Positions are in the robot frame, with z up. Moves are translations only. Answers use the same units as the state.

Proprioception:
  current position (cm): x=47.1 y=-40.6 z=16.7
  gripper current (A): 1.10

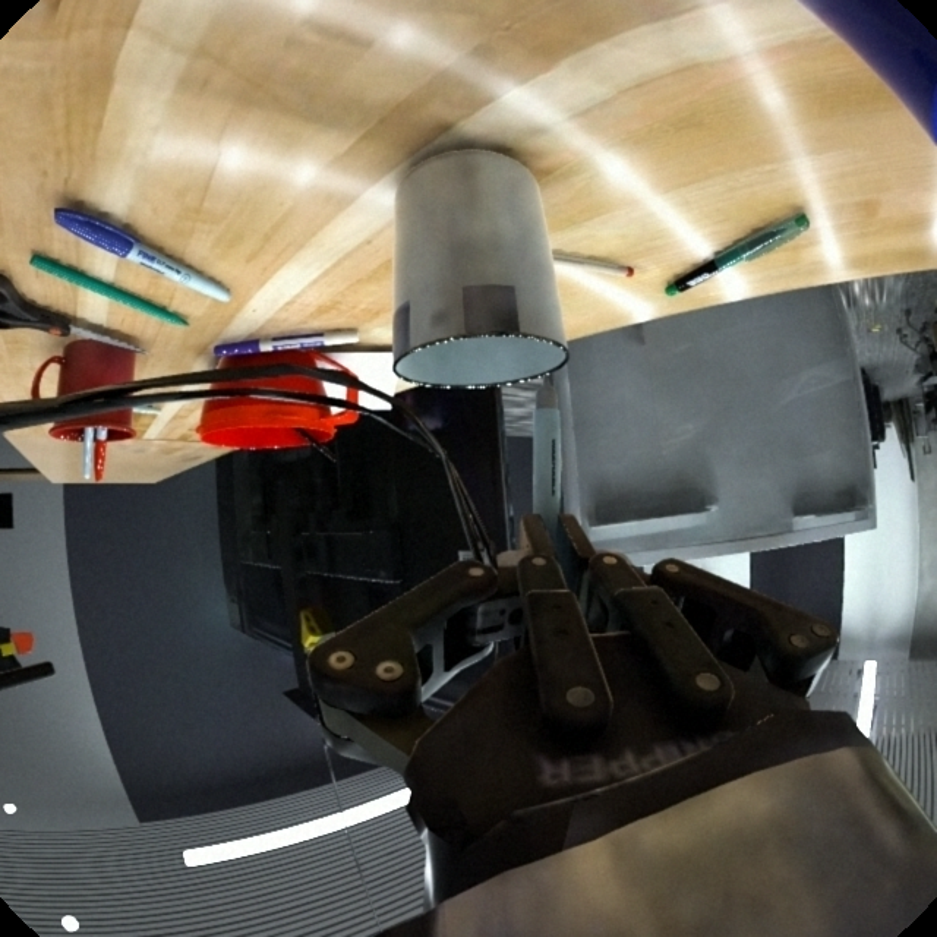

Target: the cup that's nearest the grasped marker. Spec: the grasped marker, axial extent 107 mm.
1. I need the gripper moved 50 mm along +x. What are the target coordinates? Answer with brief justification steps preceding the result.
Now at x=47.1 y=-40.6 z=16.7
Move by x=5.0 y=0.0 z=0.0
x: 47.1 + 5.0 = 52.1
y: -40.6 + 0.0 = -40.6
z: 16.7 + 0.0 = 16.7
Answer: x=52.1 y=-40.6 z=16.7
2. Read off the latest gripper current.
1.10 A
